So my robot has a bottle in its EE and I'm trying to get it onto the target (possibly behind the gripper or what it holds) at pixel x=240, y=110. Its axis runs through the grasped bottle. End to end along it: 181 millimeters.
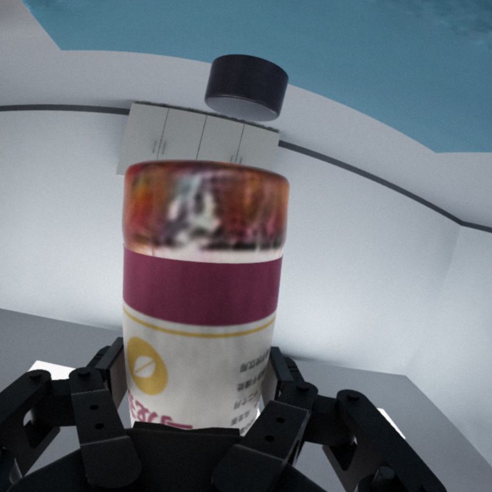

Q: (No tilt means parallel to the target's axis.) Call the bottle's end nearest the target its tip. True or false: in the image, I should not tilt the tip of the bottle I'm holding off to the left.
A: True
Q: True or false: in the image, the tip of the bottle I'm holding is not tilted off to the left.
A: False
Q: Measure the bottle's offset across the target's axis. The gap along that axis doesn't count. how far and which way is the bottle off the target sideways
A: 7.5 mm left
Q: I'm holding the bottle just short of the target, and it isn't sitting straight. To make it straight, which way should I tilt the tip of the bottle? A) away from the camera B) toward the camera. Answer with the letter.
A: A
